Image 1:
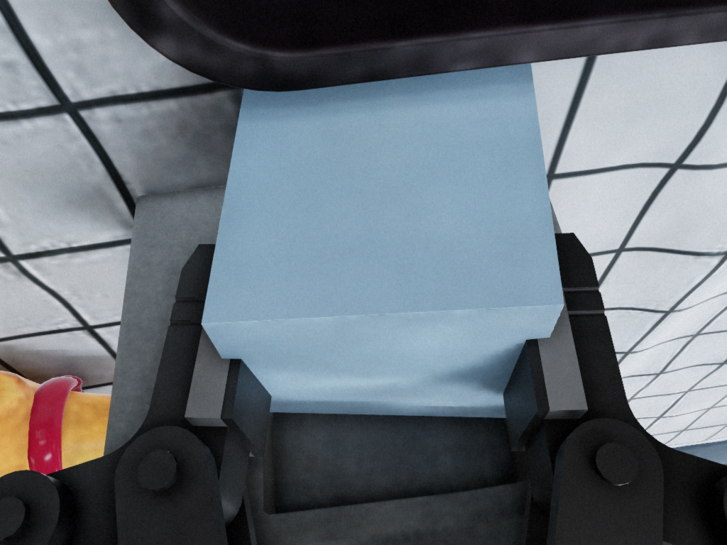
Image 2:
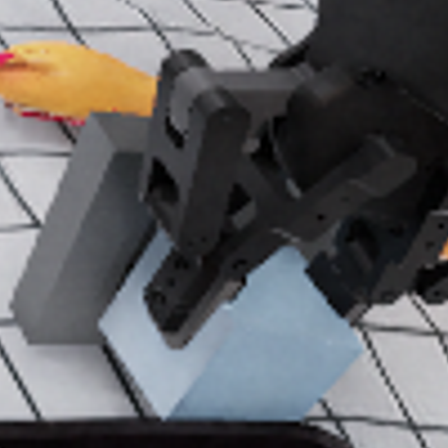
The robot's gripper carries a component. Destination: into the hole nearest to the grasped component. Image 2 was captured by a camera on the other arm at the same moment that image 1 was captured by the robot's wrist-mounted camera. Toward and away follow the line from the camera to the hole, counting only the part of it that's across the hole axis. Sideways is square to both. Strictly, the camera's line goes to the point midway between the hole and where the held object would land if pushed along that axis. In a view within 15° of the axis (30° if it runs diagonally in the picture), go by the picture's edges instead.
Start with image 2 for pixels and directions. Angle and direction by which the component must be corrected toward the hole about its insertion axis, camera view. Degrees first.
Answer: 8° counterclockwise
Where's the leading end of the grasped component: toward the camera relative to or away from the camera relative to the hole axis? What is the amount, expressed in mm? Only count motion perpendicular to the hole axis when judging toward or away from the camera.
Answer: away, 9.5 mm
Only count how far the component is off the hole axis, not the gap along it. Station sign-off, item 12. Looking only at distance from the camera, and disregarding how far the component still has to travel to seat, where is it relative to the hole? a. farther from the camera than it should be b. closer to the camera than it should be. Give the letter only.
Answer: a
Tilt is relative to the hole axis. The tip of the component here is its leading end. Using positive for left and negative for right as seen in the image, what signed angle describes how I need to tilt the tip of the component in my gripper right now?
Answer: -3°
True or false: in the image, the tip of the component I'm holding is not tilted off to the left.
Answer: False
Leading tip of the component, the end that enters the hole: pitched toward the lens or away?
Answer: Away
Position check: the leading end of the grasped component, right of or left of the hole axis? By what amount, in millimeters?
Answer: left, 11.0 mm
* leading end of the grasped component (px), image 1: [384, 298]
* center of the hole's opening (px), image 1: [384, 369]
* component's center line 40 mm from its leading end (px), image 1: [385, 187]
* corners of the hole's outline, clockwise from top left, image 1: [260, 276], [478, 254], [537, 483], [263, 515]
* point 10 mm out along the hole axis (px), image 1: [384, 349]
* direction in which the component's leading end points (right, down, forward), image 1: [0.03, 0.47, 0.88]
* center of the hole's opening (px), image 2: [212, 247]
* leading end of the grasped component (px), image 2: [196, 284]
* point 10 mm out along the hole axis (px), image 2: [225, 268]
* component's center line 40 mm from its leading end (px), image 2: [252, 370]
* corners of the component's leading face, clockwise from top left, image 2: [166, 218], [296, 247], [222, 342], [98, 323]
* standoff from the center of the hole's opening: 4.6 mm
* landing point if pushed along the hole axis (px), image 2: [191, 274]
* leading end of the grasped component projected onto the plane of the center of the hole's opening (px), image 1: [384, 308]
